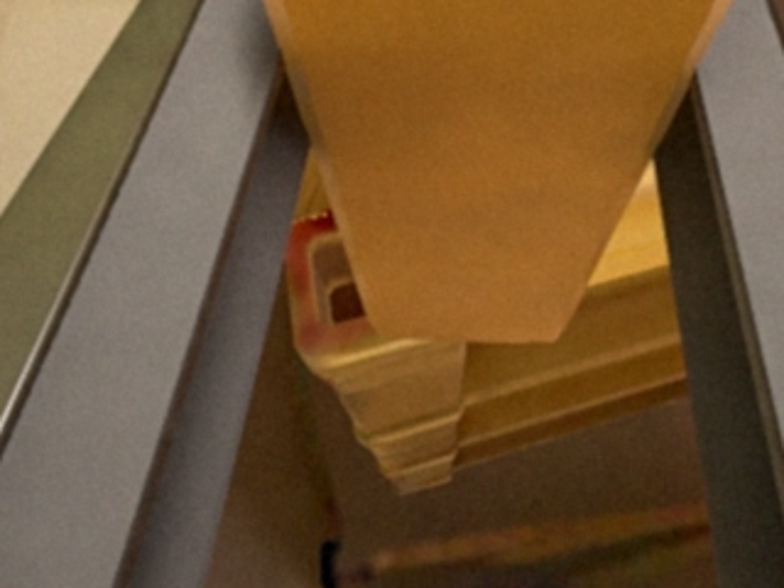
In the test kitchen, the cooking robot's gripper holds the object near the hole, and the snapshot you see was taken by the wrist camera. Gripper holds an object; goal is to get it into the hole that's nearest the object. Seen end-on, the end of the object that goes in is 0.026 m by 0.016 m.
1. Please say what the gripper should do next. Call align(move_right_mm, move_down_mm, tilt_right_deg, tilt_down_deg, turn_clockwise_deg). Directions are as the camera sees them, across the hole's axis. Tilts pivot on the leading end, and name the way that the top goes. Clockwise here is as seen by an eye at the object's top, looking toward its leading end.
align(-17.4, -5.7, 1, 0, -16)
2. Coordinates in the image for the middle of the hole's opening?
[380, 264]
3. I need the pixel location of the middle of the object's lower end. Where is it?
[467, 294]
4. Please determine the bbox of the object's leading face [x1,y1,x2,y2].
[396, 248, 535, 343]
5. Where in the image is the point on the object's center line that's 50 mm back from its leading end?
[473, 218]
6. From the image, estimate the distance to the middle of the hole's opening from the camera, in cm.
20.0 cm
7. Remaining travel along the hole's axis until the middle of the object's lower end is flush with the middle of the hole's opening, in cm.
Can't tell exactly when looking along the axis: about 0 to 0.7 cm. A look from the side would help.
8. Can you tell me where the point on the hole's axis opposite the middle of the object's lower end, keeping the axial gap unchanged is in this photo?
[379, 262]
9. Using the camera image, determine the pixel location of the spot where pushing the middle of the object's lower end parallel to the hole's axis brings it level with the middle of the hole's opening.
[467, 296]
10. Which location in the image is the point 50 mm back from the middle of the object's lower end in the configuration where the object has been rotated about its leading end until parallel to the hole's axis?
[476, 218]
